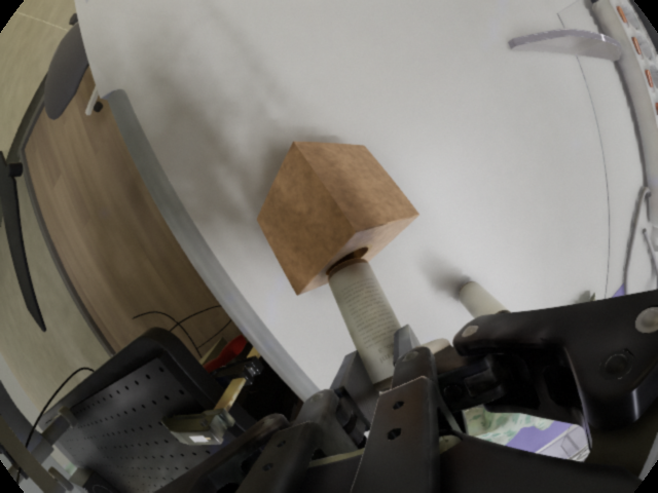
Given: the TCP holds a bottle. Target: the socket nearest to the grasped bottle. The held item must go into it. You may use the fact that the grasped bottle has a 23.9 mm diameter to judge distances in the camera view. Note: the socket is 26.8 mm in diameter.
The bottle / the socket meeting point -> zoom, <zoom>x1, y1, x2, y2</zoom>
<zoom>240, 210, 450, 420</zoom>
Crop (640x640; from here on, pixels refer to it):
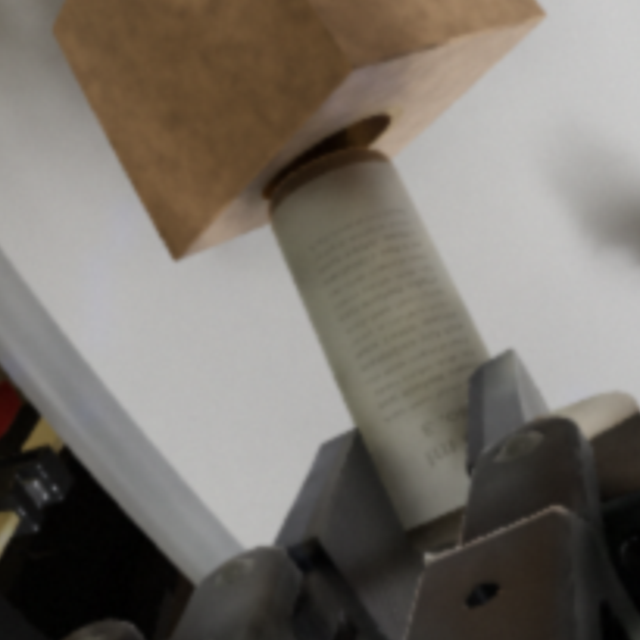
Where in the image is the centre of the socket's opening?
[327, 158]
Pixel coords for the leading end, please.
[327, 183]
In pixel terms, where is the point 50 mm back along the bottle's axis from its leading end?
[449, 449]
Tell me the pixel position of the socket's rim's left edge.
[262, 198]
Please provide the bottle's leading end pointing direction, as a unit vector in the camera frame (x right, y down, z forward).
[-0.35, -0.78, 0.51]
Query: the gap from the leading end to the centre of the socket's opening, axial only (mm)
3.9 mm
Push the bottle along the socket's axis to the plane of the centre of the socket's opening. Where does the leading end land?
[315, 164]
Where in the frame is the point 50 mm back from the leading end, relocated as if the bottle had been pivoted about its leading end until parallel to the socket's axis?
[479, 429]
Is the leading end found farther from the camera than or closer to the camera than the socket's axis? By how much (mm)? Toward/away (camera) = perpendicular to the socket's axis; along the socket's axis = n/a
Hard to tell from this view: somewhere between 8.0 mm closer and 3.0 mm farther. I'd look again from closer, or from another side.
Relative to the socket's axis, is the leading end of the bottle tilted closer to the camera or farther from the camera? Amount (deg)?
farther, 14 degrees
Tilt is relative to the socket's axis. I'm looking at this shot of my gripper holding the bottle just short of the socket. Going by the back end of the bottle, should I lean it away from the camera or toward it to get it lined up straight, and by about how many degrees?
Away from the camera, 14°
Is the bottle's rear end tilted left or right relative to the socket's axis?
left
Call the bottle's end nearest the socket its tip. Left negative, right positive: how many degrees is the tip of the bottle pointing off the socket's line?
6°
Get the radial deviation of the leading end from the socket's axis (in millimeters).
2.5 mm
